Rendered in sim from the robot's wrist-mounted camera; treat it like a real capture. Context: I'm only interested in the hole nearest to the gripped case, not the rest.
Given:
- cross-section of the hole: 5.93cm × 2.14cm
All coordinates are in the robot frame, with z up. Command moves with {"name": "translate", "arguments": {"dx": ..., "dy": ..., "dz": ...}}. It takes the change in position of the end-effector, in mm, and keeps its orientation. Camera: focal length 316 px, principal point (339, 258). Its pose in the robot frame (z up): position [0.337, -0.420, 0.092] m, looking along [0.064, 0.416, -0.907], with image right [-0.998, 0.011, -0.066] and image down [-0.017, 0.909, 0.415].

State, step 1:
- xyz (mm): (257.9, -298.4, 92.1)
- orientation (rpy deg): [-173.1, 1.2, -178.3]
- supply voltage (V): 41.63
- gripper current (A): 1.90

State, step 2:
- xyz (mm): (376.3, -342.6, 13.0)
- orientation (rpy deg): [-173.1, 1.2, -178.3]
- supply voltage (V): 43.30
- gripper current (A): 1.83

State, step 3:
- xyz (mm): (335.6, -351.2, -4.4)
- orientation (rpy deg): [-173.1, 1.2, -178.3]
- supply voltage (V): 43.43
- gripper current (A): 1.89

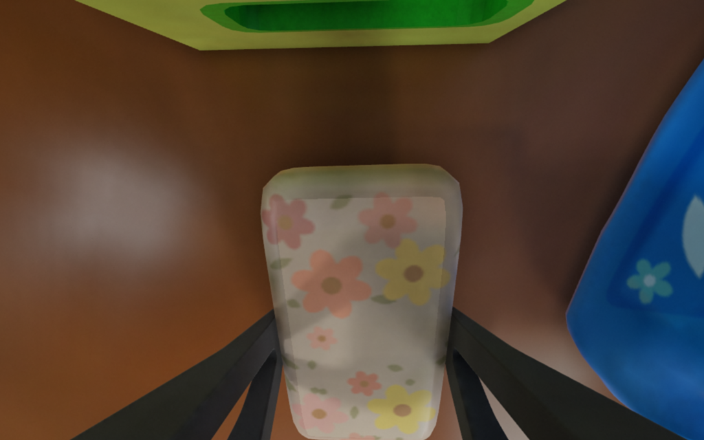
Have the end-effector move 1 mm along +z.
{"name": "translate", "arguments": {"dx": 0.0, "dy": 0.0, "dz": 1.0}}
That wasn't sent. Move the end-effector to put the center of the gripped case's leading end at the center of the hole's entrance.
{"name": "translate", "arguments": {"dx": -0.5, "dy": -33.7, "dz": 4.9}}
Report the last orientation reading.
[-173.1, 1.2, -178.3]
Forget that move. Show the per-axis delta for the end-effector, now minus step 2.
(-40.7, -8.6, -17.4)
